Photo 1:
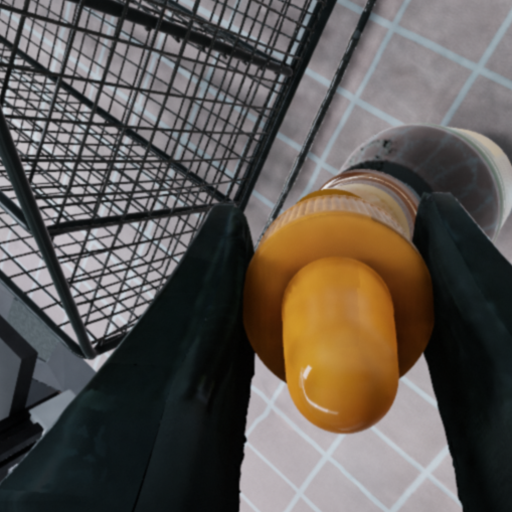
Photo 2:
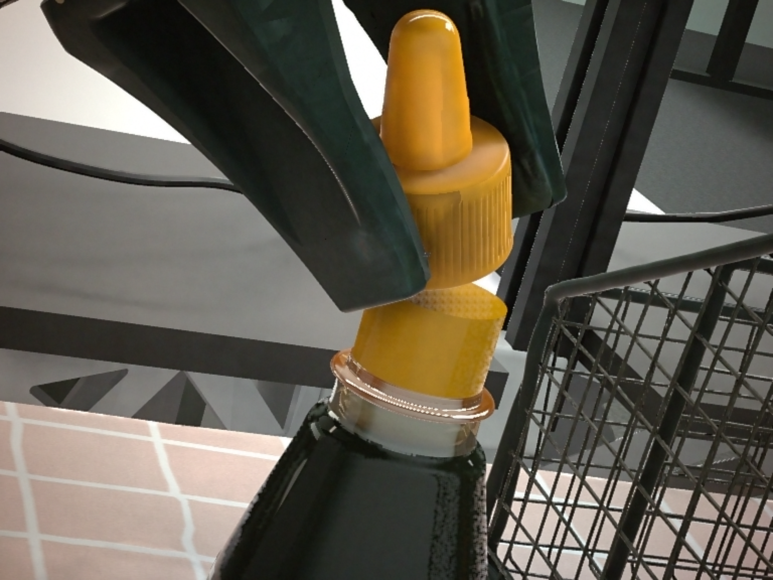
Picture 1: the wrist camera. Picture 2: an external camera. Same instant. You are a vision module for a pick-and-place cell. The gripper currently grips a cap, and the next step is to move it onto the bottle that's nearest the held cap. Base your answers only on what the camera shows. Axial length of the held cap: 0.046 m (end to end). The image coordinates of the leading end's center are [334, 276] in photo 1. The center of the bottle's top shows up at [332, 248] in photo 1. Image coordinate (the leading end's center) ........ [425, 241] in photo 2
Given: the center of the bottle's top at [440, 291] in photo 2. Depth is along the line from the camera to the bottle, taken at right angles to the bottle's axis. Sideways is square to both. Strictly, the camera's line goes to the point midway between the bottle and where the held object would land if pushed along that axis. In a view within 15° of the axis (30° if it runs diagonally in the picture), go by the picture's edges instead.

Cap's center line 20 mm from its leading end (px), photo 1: [336, 310]
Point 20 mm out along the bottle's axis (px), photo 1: [287, 271]
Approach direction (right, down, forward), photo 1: [0.48, -0.14, 0.86]
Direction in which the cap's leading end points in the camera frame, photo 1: [0.09, -0.12, 0.99]
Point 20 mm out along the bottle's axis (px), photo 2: [471, 189]
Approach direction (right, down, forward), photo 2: [-0.27, 0.92, 0.29]
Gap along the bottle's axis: 9 mm
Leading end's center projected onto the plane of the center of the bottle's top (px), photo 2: [412, 284]
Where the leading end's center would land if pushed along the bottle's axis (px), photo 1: [350, 265]

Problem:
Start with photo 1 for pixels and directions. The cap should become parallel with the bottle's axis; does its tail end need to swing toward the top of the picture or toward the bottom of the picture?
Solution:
Up

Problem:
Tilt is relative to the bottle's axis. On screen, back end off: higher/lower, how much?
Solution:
Lower, 11.4°

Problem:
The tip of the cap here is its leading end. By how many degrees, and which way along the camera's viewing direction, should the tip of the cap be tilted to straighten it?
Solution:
21.2° toward the camera

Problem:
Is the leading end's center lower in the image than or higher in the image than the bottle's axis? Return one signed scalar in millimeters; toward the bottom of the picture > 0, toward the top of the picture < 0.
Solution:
5

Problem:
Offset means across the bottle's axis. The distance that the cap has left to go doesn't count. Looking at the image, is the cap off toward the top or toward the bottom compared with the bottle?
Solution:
It's off toward the bottom of the image.

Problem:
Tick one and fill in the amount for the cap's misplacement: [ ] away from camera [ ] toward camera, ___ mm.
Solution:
Toward camera, 2 mm

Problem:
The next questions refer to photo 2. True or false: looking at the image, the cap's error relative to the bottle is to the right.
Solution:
False

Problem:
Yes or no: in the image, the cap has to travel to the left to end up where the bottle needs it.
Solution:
No
